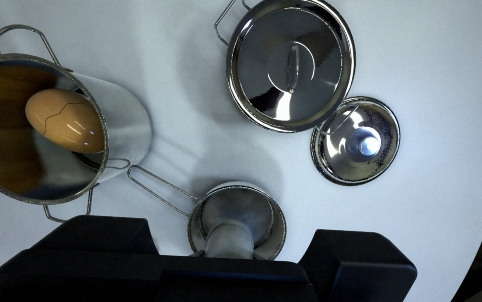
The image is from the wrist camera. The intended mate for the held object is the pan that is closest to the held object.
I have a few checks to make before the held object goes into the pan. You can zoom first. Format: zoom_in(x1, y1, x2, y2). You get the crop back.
zoom_in(110, 80, 330, 300)
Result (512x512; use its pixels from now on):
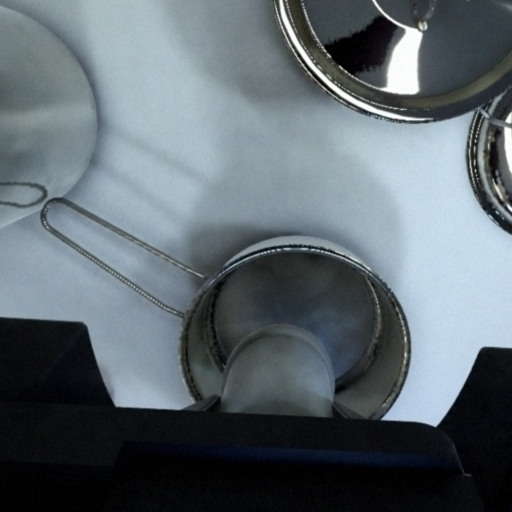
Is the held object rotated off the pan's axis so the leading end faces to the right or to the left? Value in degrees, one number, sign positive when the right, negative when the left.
-0.8
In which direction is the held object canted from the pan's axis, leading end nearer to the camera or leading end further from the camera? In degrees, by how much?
Further, 12.6 degrees
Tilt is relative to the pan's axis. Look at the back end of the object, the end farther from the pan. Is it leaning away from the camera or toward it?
Toward it
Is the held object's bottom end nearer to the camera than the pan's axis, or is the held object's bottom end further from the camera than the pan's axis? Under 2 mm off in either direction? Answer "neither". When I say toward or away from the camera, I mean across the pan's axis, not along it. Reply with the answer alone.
Further
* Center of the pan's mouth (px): (295, 355)
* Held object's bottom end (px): (278, 380)
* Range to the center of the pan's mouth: 18.9 cm
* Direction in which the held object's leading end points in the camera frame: [-0.04, 0.04, 1.00]
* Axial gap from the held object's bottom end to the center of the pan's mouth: 6.3 mm
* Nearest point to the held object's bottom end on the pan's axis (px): (295, 365)
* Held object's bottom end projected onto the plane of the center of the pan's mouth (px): (279, 370)
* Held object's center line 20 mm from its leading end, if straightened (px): (276, 419)
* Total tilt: 12.6 degrees
